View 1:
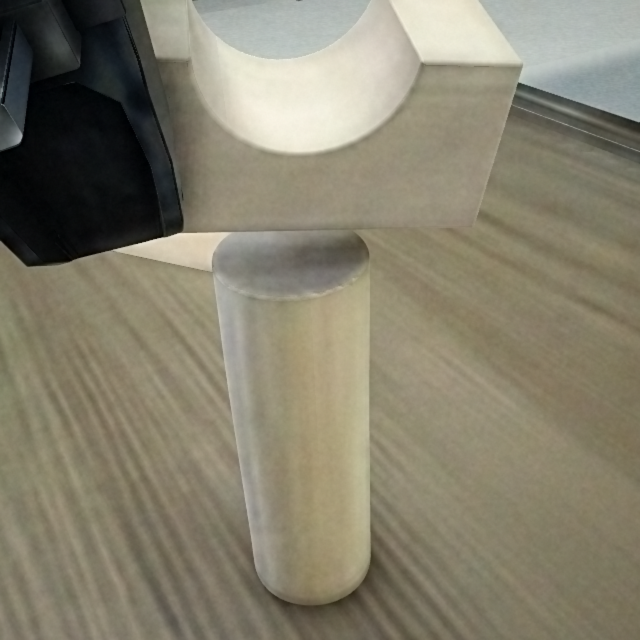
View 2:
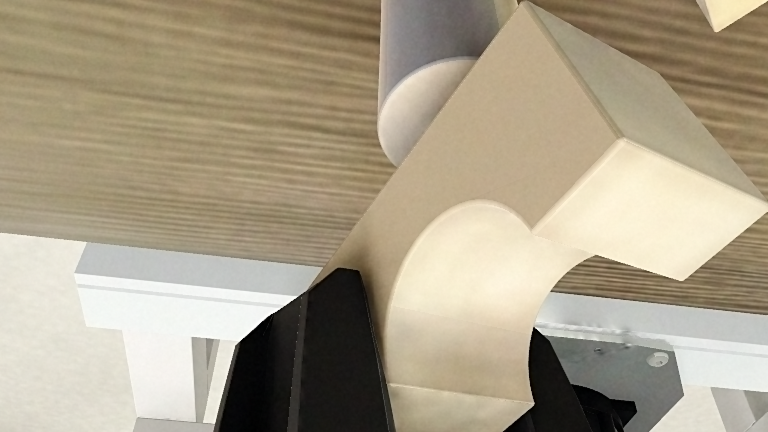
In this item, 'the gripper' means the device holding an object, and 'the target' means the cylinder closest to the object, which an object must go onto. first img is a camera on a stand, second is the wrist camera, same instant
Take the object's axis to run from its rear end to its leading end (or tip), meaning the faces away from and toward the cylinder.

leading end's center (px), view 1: (282, 178)
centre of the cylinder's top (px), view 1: (289, 251)
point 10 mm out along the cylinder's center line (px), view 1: (285, 202)
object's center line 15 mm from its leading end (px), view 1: (288, 100)
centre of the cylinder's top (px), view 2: (461, 130)
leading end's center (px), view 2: (469, 190)
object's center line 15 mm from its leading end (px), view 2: (499, 257)
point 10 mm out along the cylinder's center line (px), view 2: (465, 167)
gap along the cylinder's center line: 15 mm
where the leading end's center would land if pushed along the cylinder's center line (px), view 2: (462, 133)
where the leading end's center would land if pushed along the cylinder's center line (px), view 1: (288, 252)
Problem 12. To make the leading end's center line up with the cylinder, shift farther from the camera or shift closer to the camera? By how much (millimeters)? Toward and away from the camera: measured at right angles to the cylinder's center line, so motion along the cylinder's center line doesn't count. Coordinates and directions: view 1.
1 mm farther
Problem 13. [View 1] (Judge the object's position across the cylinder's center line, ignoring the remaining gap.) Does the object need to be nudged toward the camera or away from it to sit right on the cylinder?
Away from it
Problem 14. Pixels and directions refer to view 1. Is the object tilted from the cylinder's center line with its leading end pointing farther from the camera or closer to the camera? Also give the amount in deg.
11.1° farther
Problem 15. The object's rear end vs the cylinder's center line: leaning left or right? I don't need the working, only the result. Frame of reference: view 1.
right
